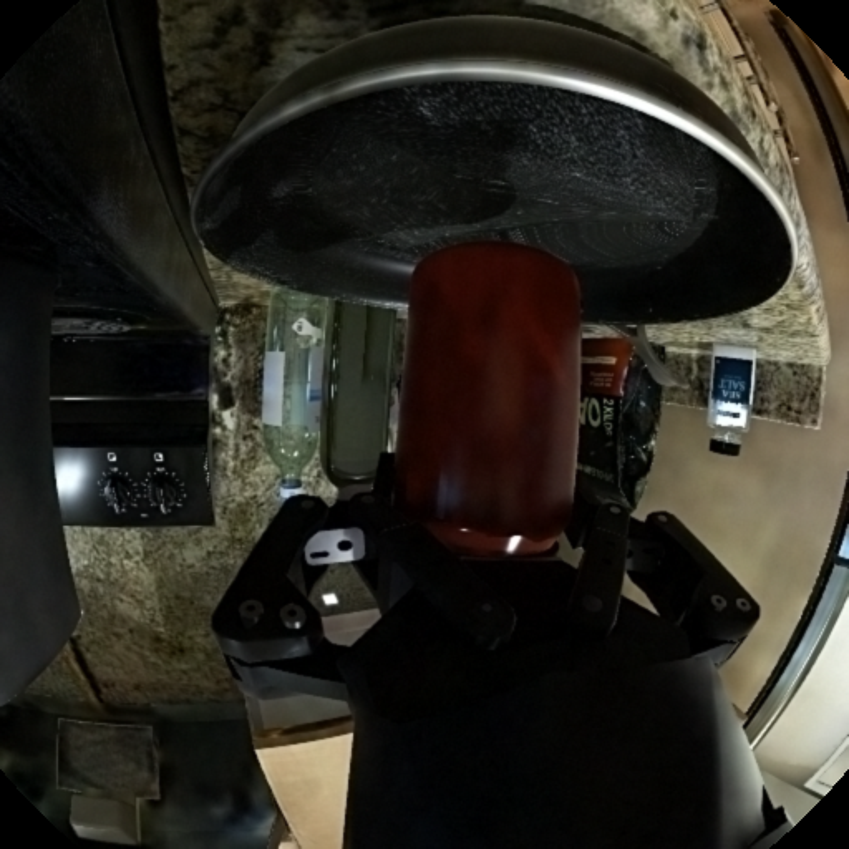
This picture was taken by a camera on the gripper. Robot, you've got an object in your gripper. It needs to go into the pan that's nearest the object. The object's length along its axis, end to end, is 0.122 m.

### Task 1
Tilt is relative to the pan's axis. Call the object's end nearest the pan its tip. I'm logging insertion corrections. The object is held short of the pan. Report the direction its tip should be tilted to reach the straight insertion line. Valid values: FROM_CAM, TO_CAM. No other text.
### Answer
TO_CAM

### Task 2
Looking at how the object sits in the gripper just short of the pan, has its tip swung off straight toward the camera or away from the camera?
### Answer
Its tip has swung 11° away from the camera.

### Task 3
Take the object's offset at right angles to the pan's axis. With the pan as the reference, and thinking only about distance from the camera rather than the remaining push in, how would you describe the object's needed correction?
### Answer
Further from the camera

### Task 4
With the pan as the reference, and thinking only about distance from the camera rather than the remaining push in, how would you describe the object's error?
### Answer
Closer to the camera than the target

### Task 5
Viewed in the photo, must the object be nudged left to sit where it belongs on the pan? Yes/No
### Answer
Yes

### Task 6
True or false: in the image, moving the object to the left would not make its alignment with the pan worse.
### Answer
True
